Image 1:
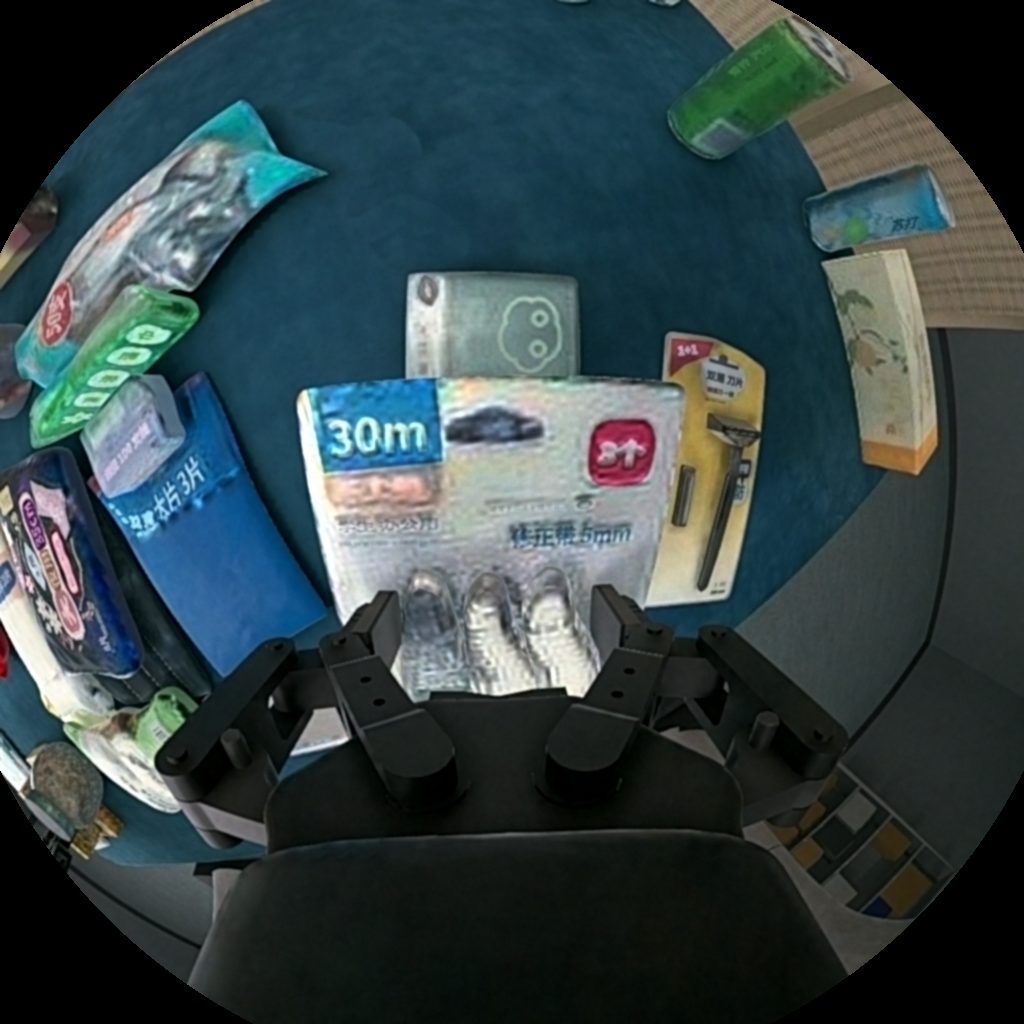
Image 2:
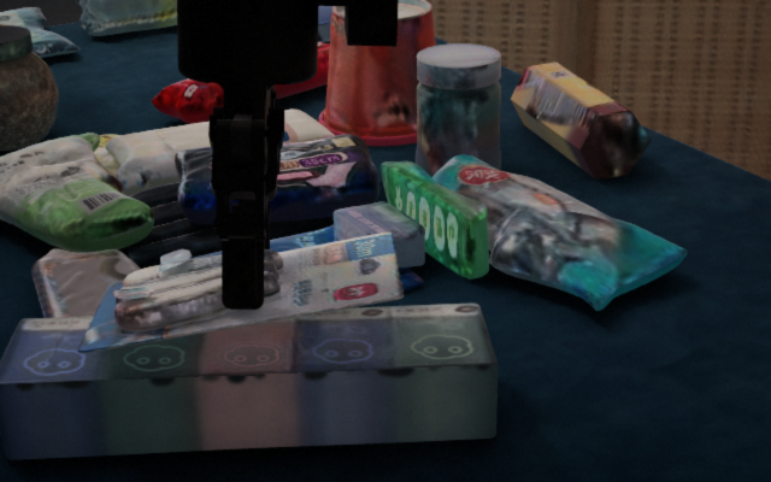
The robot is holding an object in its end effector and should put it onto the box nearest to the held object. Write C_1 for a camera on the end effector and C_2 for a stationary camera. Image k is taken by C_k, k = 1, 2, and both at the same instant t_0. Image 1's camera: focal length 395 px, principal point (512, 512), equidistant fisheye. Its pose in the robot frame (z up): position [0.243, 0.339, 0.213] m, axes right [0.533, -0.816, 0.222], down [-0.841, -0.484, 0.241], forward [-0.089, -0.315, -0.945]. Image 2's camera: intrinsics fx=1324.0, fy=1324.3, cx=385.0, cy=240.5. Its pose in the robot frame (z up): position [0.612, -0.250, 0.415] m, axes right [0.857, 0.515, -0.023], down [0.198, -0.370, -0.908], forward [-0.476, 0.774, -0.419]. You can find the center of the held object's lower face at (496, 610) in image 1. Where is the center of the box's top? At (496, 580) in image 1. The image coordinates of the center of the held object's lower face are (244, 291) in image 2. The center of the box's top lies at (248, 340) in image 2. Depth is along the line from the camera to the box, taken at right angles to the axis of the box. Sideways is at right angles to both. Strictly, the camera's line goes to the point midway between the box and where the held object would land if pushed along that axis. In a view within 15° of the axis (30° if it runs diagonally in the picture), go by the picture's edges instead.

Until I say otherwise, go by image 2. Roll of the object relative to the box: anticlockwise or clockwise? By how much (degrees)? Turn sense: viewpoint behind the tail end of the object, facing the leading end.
anticlockwise, 1°
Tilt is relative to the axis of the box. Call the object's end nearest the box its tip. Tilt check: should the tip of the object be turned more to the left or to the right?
left
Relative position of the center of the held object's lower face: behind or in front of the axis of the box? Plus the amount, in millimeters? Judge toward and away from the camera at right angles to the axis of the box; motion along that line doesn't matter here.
behind, 5.3 mm
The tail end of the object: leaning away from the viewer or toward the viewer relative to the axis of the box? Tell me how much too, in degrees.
away, 10°
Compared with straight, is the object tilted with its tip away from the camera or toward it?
It's tilted with its tip toward the camera.
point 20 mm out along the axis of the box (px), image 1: (505, 599)
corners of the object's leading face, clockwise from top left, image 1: (296, 389), (683, 383), (618, 726), (380, 735)
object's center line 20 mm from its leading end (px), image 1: (498, 644)
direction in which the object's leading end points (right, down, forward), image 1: [-0.06, -0.39, 0.92]
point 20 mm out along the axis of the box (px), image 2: (246, 309)
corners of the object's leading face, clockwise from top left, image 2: (110, 285), (392, 232), (404, 298), (71, 360)
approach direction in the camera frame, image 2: [0.02, 0.91, 0.42]
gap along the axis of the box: 28.3 mm
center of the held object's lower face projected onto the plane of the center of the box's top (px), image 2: (248, 335)
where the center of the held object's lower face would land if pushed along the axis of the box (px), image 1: (485, 581)
